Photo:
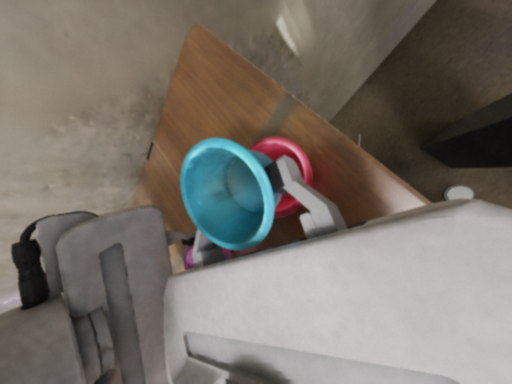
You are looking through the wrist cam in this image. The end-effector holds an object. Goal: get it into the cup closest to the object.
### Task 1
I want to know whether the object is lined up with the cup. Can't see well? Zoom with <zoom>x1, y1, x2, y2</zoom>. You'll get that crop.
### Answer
<zoom>200, 120, 340, 260</zoom>
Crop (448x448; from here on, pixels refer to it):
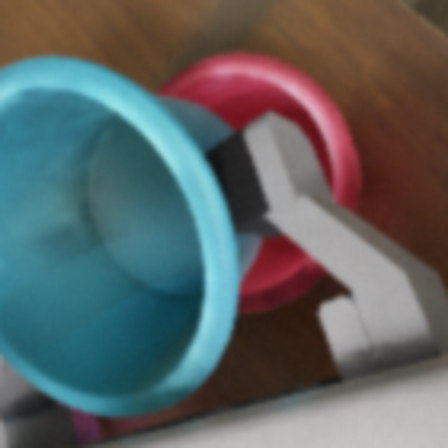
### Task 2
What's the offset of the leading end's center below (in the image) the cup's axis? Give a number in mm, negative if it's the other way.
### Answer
2.7
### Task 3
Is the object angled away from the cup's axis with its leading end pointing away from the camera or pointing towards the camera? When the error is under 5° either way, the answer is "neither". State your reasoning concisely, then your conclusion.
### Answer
Leading end at (170, 202)
30 mm back along its center line: (106, 232)
If it were straight, that would be at (97, 211)
The difference has a component of 5.1 px towards the camera
At about 3.3 px/mm, that's 5.1 / 3.3 = 1.5 mm
Its tail end leans asin(1.5 / 30) = 3° that way, so its leading end points away from the camera
So: neither
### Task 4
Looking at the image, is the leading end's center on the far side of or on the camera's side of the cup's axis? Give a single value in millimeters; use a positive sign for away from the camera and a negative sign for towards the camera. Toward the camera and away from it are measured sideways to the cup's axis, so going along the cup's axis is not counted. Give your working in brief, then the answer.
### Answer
Leading end at (170, 202), cup at (222, 186)
Gap along the axis ≈ 6.2 mm
Pushed straight in, it lands at (182, 201)
Its miss has a component of 41.4 px away from the camera
Scale that way ≈ 3.08 px/mm
Offset = 41.4 / 3.08 = 13.4 mm
So: 13.4
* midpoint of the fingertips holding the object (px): (116, 216)
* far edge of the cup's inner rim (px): (135, 197)
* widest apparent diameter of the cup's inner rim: 221 px
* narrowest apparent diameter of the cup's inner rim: 196 px
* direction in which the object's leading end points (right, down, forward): [0.47, -0.27, 0.84]
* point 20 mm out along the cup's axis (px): (183, 190)
